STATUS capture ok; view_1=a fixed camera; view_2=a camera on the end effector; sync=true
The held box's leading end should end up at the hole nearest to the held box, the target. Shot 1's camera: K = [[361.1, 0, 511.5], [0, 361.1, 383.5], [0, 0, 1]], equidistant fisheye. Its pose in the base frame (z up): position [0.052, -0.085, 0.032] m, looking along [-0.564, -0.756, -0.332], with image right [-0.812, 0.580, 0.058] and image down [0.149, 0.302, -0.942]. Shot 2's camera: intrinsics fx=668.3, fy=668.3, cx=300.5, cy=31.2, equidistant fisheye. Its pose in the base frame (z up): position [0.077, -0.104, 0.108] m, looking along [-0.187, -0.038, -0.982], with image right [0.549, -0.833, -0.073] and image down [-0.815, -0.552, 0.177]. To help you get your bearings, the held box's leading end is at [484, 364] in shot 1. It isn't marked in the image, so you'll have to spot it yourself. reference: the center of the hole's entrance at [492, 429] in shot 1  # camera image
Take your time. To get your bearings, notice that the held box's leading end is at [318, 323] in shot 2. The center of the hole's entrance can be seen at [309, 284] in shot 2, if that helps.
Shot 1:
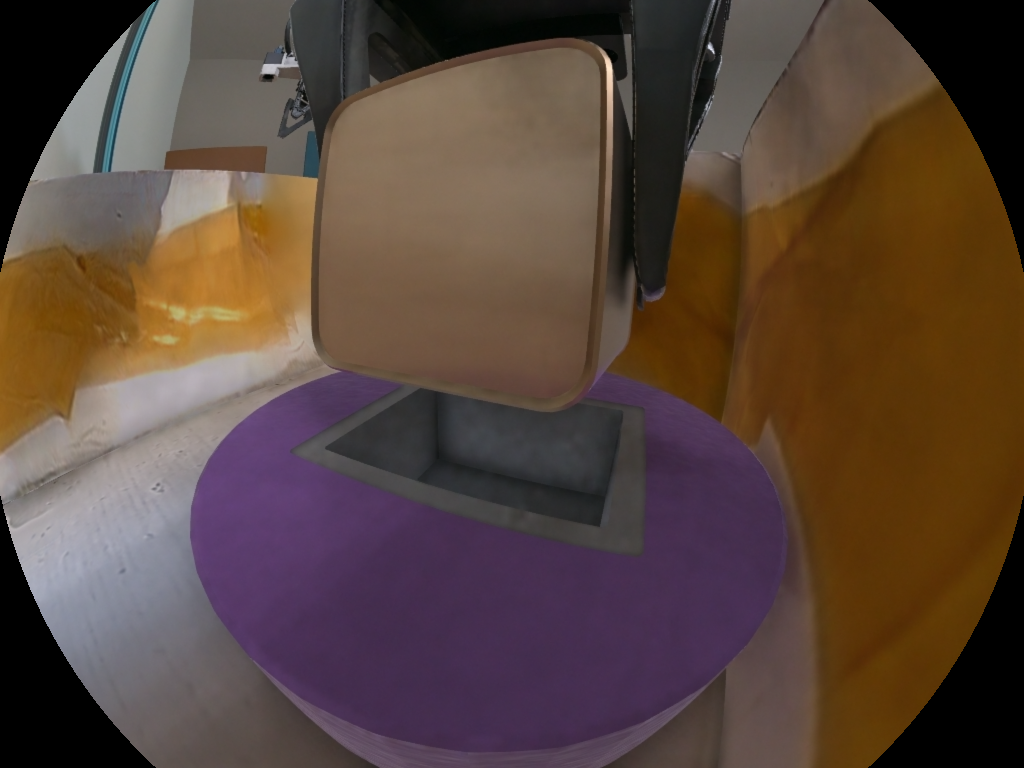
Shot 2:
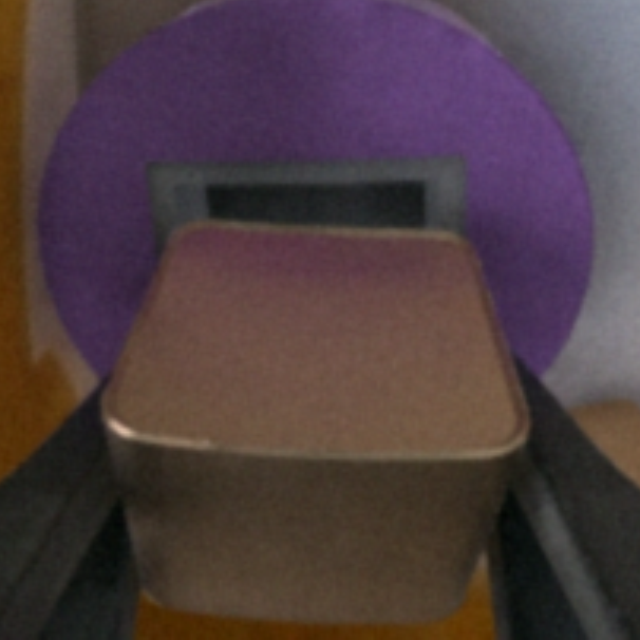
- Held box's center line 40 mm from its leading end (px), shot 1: [497, 144]
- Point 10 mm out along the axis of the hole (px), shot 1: [494, 378]
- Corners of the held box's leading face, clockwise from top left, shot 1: [318, 369], [446, 339], [616, 362], [572, 423]
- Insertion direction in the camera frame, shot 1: [-0.06, 0.94, 0.33]
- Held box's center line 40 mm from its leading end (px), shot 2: [308, 515]
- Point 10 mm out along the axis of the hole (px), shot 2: [305, 313]
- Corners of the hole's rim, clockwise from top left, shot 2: [171, 183], [441, 179], [433, 365], [196, 365]
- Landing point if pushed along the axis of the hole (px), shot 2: [321, 286]
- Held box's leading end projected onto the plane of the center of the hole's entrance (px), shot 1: [482, 425]
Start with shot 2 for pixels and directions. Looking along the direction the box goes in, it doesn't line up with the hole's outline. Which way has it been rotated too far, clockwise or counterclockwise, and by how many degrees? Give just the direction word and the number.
clockwise 5
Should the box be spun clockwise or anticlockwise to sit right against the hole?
anticlockwise
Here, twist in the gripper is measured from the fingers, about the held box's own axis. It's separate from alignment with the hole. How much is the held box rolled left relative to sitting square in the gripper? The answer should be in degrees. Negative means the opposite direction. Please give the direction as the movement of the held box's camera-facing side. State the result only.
-3
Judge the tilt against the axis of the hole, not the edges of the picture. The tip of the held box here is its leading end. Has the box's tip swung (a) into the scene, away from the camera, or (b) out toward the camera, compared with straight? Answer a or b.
b
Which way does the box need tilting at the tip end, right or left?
Right
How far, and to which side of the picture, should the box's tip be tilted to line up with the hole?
2° to the right
